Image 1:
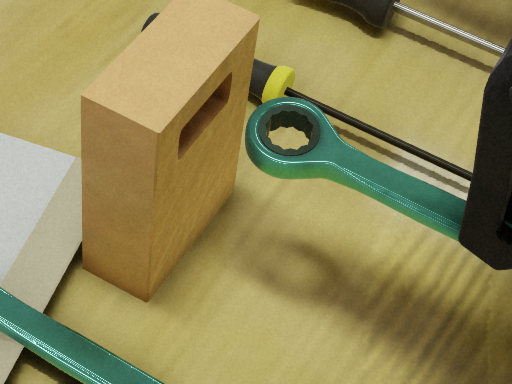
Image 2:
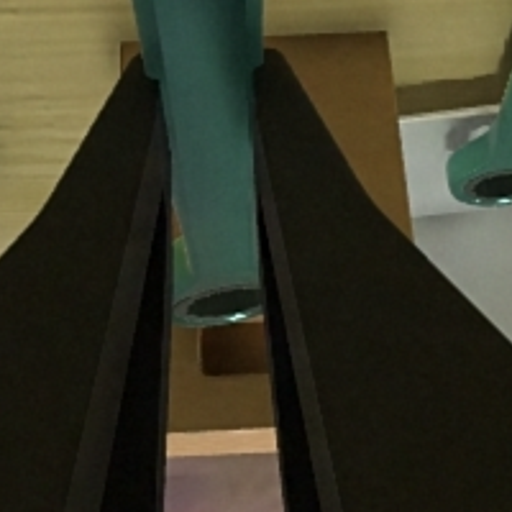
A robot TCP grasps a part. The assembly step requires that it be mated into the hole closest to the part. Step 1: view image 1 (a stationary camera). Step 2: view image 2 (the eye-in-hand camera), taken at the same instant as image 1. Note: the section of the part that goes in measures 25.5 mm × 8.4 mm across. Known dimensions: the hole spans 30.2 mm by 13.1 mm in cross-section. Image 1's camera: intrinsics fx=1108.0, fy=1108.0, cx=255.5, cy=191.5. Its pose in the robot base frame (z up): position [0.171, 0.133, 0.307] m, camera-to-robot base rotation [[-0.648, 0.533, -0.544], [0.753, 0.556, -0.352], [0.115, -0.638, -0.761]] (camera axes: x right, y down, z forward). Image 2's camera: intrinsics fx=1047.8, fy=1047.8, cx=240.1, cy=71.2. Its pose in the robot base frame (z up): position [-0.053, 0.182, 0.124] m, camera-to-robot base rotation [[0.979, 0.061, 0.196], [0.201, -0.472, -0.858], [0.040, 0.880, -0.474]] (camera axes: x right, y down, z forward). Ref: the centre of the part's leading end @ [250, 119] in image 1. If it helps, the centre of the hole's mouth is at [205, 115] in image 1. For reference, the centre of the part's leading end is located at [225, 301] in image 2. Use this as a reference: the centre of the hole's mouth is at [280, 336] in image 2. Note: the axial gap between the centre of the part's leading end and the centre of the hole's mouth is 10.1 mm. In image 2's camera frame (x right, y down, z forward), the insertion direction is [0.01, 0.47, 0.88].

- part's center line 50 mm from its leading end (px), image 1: [403, 193]
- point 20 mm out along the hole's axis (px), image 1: [265, 144]
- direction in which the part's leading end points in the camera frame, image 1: [-0.87, -0.43, 0.22]
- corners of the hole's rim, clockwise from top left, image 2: [196, 304], [359, 297], [366, 369], [198, 376]
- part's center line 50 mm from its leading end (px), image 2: [216, 194]
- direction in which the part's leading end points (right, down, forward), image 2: [0.01, 0.48, 0.88]
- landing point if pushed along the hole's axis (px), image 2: [226, 316]
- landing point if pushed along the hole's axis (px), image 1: [220, 105]

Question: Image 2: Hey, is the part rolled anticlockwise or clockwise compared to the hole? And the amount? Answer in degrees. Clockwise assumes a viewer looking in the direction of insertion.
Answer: anticlockwise, 8 deg

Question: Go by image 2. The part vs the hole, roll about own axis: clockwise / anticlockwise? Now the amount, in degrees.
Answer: anticlockwise, 8 deg

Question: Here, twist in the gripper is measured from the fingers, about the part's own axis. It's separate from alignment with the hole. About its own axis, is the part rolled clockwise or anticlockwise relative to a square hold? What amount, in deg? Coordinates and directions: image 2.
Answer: anticlockwise, 8 deg

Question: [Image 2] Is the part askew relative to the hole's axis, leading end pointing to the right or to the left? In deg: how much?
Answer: 0 deg

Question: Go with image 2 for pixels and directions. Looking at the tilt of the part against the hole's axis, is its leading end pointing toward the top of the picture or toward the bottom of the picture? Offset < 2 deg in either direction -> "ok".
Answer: ok

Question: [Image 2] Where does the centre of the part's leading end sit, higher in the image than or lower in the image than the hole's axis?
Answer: higher

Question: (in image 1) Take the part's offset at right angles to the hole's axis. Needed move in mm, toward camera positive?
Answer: 9.4 mm
